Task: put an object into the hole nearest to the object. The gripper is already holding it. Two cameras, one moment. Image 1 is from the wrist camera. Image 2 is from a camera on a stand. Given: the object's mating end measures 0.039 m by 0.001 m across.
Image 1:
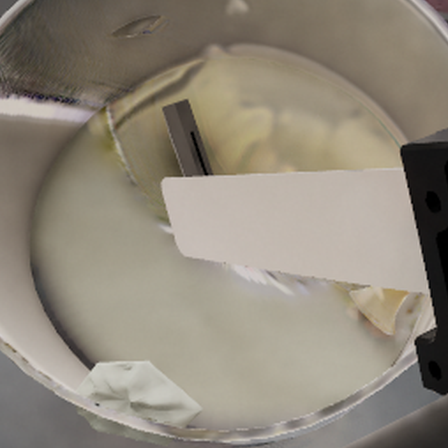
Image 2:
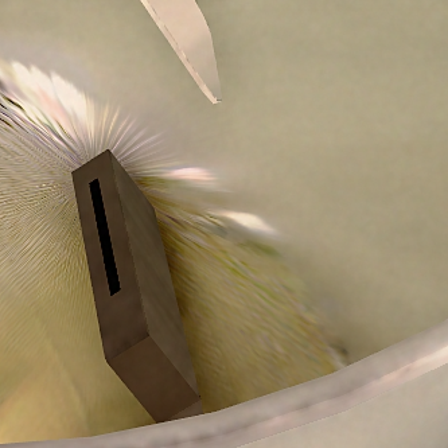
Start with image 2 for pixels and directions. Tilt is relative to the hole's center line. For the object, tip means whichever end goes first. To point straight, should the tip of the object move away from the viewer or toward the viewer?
away
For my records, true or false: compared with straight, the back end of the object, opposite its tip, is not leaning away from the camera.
False
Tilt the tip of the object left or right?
Right
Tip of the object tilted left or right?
Left
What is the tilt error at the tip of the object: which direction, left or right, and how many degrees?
Left, 2°
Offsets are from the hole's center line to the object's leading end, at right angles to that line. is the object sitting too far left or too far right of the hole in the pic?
too far right
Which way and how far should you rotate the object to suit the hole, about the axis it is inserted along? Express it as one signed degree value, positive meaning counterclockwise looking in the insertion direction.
+3°
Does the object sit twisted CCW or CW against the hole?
It sits twisted 3° CW.
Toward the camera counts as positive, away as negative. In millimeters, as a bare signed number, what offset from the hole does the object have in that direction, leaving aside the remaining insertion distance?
-9.1
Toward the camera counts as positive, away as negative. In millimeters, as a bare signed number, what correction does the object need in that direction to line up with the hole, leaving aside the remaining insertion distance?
9.1
